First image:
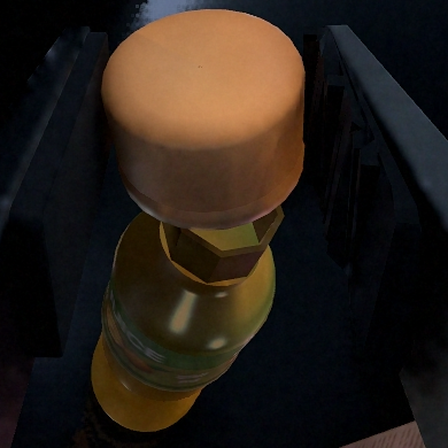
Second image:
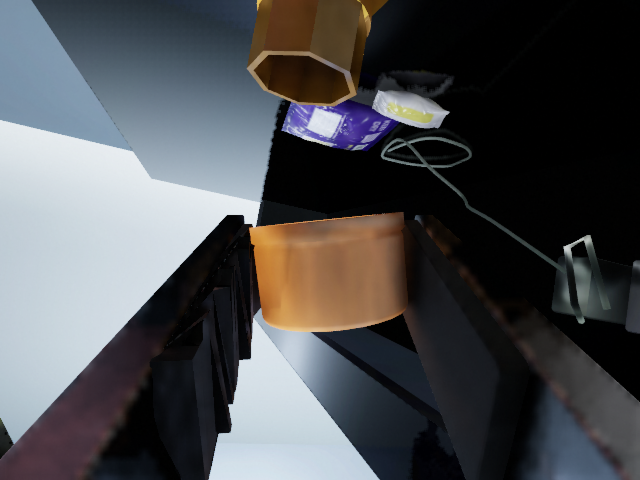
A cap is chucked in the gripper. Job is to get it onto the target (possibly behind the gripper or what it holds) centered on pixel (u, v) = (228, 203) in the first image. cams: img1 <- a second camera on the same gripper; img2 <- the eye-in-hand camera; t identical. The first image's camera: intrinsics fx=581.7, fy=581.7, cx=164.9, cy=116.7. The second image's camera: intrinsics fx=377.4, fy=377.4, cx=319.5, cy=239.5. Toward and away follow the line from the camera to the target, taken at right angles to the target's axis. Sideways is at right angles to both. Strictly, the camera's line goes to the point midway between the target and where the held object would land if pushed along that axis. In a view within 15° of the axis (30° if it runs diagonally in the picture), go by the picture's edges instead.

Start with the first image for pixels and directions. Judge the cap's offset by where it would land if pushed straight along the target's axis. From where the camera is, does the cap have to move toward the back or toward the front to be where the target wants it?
back

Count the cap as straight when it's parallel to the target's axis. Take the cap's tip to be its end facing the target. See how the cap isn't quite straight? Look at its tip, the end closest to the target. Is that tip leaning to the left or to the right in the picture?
Right

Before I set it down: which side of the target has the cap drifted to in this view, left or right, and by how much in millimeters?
Left, 7.1 millimeters

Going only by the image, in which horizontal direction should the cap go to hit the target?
Rightward
